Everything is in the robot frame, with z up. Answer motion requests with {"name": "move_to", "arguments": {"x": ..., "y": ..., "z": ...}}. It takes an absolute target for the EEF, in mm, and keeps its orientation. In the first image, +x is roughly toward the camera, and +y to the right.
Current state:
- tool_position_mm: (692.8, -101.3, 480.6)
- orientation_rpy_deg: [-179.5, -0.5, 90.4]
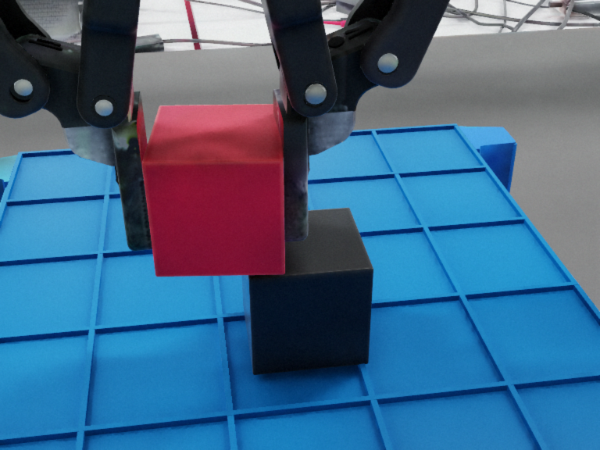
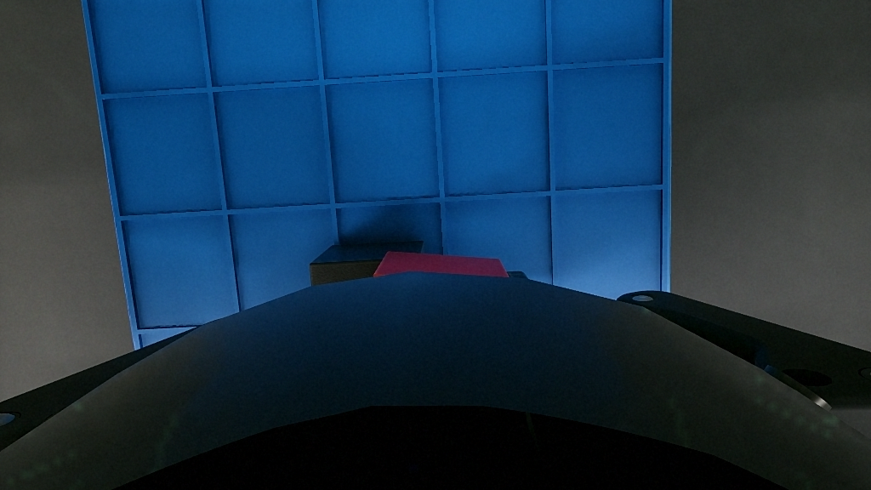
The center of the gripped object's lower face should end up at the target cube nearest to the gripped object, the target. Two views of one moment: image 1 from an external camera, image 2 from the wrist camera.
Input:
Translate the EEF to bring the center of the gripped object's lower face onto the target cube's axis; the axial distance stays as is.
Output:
{"name": "move_to", "arguments": {"x": 691.6, "y": -78.2, "z": 480.6}}
